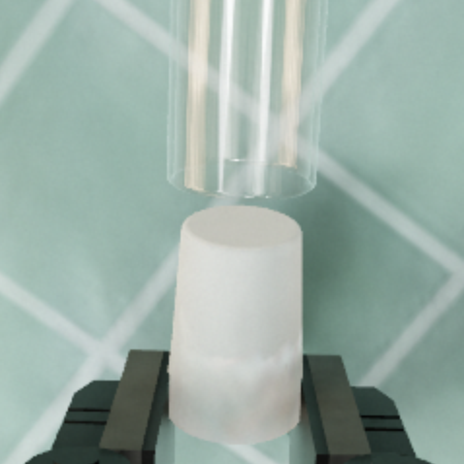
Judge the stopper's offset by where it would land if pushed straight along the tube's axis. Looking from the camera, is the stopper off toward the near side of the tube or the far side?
Near side

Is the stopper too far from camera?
No

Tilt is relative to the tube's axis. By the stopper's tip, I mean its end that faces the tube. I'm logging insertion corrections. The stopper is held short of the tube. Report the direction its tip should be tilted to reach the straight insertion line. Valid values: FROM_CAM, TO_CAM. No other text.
FROM_CAM

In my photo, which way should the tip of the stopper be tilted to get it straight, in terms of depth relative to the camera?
Away from the camera

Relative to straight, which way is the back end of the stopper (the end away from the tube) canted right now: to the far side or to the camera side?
Far side
